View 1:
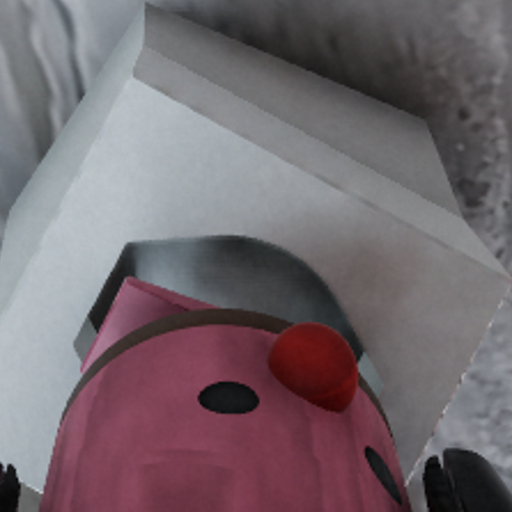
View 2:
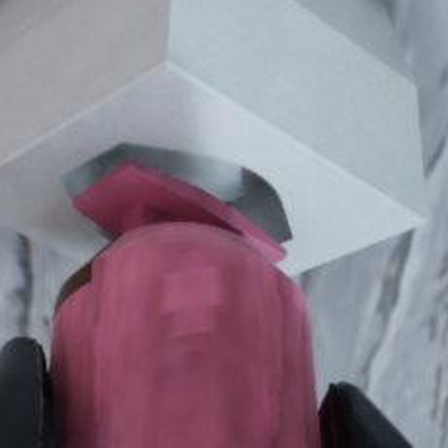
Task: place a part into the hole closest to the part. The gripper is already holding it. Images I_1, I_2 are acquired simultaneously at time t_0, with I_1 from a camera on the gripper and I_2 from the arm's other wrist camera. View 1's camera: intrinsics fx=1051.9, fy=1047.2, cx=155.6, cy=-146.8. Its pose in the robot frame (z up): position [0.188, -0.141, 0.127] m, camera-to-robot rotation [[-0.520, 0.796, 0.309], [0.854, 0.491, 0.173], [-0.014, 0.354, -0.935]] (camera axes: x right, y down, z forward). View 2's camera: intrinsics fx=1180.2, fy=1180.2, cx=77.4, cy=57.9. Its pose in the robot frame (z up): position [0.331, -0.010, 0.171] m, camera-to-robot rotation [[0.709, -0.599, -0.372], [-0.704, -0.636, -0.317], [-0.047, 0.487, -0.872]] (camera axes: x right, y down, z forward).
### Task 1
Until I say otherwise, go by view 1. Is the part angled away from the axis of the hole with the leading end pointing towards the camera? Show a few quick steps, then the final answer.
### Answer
If it were straight, the part would be seen about 24° from end-on
It's seen about 31° from end-on
Its tail end leans 31 - 24 = 7° away from the camera, so its leading end points towards the camera
Answer: Yes
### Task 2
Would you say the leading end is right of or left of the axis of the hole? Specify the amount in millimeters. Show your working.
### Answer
Leading end at [223, 373], hole at [226, 365]
Gap along the axis ≈ 1.6 mm
Pushed straight in, it lands at [222, 367]
Its miss has a component of 4.1 px left
Scale that way ≈ 8.86 px/mm
Offset = 4.1 / 8.86 = 0.5 mm
Answer: 0.5 mm left
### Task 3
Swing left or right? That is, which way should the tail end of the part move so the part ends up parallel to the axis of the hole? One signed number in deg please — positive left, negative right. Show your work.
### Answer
Leading end at [223, 373]
10 mm back along its center line: [223, 430]
If it were straight, that would be at [225, 417]
The difference has a component of 2.0 px left
At about 9.81 px/mm, that's 2.0 / 9.81 = 0.2 mm
Its tail end leans asin(0.2 / 10) = 1° that way, so its leading end points right
Answer: -1
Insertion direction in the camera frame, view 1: [0.04, 0.05, 1.00]
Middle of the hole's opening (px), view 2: [178, 208]
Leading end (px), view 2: [181, 218]
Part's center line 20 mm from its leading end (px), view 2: [180, 343]
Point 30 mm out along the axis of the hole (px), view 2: [164, 416]
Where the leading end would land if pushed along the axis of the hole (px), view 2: [182, 208]
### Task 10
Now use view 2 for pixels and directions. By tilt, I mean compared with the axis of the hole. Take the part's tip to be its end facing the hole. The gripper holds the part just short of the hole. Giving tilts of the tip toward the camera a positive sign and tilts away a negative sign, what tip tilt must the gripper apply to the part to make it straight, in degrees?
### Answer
+7°
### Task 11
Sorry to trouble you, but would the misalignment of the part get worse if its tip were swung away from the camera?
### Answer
Yes
